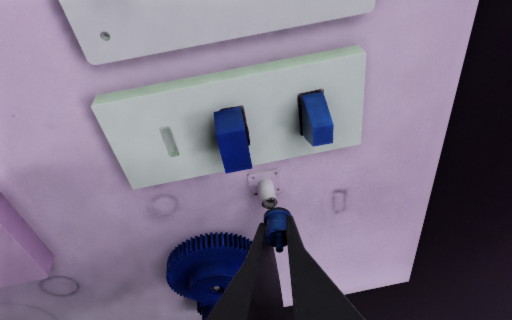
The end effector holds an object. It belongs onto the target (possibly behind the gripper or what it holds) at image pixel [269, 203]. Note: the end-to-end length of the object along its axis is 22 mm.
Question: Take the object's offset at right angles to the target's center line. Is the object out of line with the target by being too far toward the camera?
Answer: No
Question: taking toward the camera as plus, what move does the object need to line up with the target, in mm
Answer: +4 mm
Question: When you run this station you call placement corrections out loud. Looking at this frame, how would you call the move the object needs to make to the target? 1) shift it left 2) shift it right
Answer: 1
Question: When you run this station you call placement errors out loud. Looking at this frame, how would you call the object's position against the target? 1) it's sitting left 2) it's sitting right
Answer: 2
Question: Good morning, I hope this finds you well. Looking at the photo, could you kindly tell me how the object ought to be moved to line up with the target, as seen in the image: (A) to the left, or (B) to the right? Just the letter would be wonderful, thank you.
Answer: A
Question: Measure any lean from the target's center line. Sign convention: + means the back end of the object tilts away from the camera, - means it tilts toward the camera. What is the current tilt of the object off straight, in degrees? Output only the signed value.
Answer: -5
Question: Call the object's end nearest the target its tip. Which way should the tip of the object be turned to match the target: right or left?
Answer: Left
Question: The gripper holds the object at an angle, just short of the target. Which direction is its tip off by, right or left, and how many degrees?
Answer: Right, 7 degrees
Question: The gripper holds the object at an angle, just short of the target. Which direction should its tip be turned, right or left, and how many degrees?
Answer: Left, 7 degrees
